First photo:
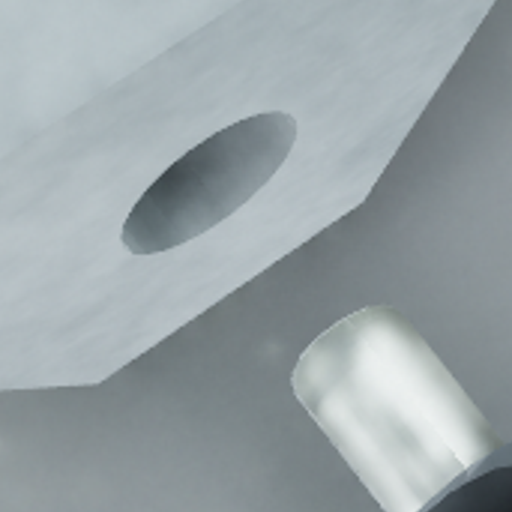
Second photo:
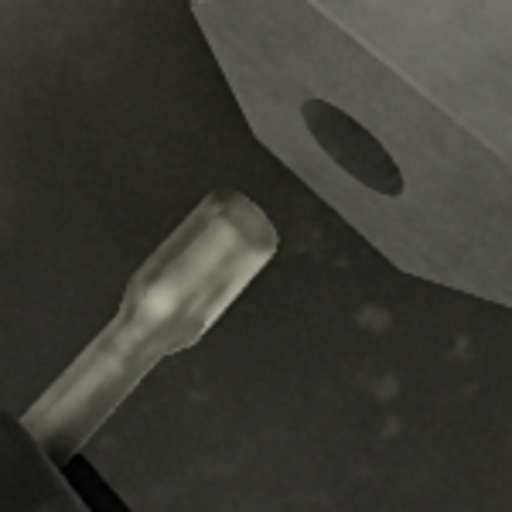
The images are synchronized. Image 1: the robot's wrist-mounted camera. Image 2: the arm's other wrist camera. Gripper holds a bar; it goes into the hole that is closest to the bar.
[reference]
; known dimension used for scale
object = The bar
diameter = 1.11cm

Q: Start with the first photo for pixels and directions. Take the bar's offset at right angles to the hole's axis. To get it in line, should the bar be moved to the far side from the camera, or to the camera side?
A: To the camera side, 5.2 mm.

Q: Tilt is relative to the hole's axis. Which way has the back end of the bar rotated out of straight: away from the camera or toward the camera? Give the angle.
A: Toward the camera, 4.0°
